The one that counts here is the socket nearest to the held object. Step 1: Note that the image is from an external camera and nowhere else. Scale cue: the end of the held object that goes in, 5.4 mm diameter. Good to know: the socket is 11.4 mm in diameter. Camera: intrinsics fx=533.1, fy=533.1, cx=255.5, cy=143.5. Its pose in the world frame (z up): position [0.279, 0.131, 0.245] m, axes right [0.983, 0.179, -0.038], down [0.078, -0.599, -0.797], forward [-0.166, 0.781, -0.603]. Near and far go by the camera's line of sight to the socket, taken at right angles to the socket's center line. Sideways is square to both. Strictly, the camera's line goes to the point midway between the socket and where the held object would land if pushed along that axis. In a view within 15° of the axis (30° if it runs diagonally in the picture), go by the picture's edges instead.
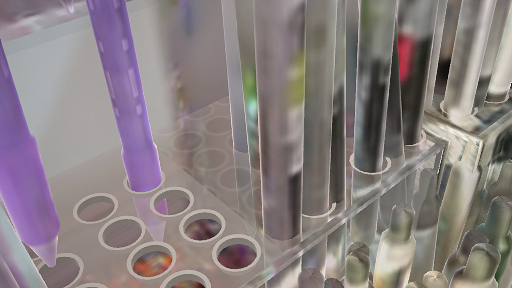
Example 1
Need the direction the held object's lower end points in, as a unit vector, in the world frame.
[-0.08, 0.05, -1.00]
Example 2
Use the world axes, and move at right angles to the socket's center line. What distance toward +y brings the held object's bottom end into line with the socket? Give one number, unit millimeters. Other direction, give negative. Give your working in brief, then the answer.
Move to the right ≈ 0.7 mm, along [0.74, 0.67, 0.00]
Move away from the viewer ≈ -2.0 mm, along [-0.67, 0.74, 0.00]
y: 0.7 × 0.67 + -2.0 × 0.74 = -1.0 mm
Final answer: -1.0
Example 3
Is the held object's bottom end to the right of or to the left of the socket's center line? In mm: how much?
0.7 mm left
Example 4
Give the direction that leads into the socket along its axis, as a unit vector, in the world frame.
[0.00, 0.00, -1.00]
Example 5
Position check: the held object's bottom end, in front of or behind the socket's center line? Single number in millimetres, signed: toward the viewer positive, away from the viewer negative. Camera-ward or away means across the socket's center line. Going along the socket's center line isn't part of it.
-2.0
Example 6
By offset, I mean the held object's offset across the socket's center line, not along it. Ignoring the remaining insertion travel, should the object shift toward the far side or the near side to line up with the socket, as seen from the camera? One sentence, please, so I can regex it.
It should shift toward the near side.
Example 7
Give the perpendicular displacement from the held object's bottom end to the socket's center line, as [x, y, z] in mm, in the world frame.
[1.9, -1.1, 0.0]
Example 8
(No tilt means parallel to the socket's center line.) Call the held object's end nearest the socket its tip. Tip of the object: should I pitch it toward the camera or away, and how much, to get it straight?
Toward, 5°
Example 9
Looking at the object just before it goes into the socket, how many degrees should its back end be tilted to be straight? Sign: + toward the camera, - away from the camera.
-5°
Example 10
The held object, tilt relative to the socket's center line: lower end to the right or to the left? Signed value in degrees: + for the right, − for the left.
-1
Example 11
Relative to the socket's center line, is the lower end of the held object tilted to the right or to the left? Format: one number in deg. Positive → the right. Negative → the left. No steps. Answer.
-1
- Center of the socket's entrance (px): (58, 272)
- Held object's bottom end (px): (52, 266)
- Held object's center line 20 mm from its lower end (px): (35, 218)
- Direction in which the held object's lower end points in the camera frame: [-0.03, 0.76, 0.65]
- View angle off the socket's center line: 44°
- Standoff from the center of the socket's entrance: 0.7 mm
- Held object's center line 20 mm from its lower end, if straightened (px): (31, 214)
